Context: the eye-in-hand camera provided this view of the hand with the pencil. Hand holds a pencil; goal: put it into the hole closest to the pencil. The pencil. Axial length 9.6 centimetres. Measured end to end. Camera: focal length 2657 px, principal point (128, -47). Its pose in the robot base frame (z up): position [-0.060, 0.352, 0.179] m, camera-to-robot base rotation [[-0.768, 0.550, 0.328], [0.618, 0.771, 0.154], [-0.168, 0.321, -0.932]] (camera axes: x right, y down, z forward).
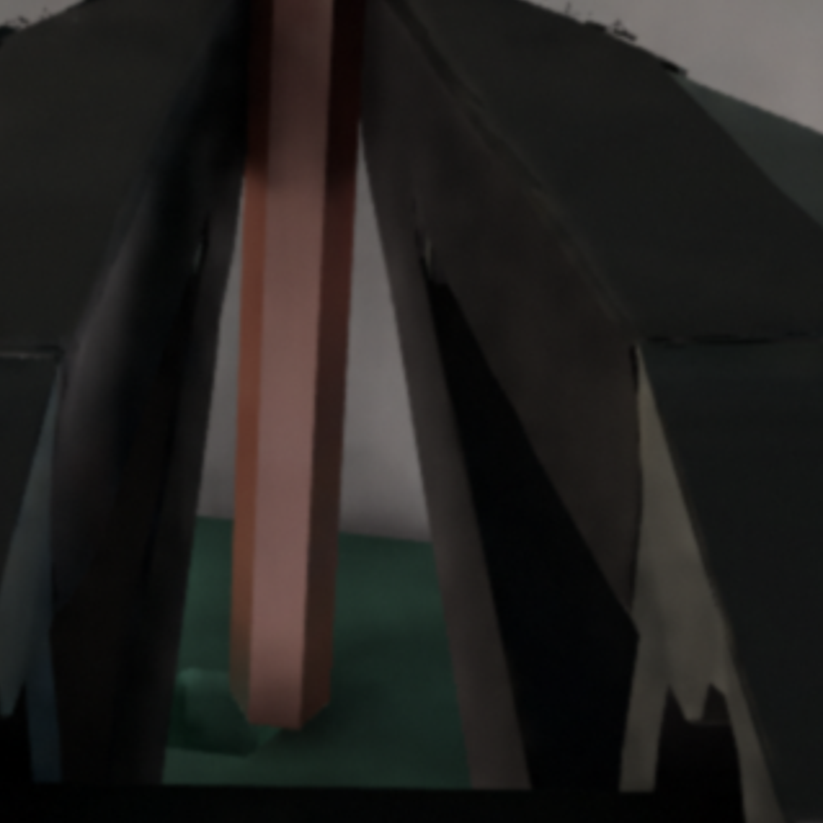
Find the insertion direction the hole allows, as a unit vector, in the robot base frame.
[0.65, 0.76, 0.00]
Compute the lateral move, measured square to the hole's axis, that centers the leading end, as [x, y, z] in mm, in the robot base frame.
[3.3, -2.8, 0.3]
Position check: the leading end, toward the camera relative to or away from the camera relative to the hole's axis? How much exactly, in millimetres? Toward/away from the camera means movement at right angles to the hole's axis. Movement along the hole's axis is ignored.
toward, 0.1 mm
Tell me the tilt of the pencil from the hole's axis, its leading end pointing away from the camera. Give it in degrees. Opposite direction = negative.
7
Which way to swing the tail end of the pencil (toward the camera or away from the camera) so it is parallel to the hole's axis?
away
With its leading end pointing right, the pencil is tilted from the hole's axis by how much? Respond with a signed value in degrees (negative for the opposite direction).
0
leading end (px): (278, 699)
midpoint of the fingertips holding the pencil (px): (305, 25)
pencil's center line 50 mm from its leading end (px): (309, 66)
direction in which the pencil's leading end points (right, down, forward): [-0.01, 0.89, 0.45]
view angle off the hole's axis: 55°
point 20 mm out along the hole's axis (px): (227, 457)
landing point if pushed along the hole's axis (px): (277, 716)
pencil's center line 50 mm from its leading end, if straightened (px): (315, 22)
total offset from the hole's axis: 4.3 mm
